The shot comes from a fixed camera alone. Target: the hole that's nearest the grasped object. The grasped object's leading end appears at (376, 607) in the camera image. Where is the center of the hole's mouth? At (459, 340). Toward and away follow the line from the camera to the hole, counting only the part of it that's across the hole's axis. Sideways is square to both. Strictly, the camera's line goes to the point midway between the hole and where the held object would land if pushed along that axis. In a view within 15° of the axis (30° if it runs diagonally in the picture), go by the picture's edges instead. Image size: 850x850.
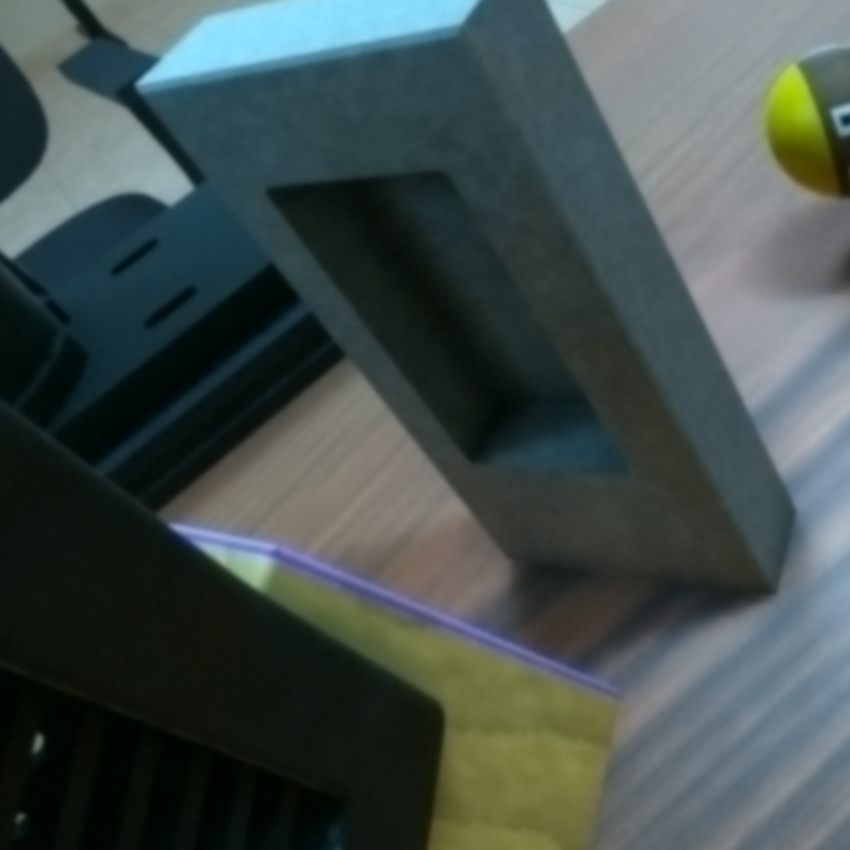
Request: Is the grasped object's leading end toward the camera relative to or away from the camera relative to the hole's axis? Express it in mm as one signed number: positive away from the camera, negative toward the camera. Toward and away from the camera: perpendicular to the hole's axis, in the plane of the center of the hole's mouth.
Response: -14
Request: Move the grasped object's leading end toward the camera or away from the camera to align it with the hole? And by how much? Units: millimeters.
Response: Away, 14 mm
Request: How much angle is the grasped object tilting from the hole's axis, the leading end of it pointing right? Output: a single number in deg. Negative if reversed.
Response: -9
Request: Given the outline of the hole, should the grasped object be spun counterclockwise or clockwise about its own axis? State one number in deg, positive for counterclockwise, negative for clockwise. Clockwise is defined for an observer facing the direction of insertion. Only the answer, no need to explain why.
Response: 0
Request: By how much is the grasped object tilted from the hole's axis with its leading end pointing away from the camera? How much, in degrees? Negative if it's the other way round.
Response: -13
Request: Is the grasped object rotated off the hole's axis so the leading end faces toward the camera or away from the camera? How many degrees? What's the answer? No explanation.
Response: Toward, 13°
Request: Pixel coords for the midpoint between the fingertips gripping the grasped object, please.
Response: (299, 739)
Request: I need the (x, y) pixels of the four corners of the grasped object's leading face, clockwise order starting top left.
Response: (58, 500), (278, 544), (627, 692), (434, 644)
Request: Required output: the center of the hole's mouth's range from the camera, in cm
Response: 15.9 cm
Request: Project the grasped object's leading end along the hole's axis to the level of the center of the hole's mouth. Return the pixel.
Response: (525, 315)
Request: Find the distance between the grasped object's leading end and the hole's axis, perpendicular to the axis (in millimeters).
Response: 16 mm
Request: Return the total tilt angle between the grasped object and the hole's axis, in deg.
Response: 16°
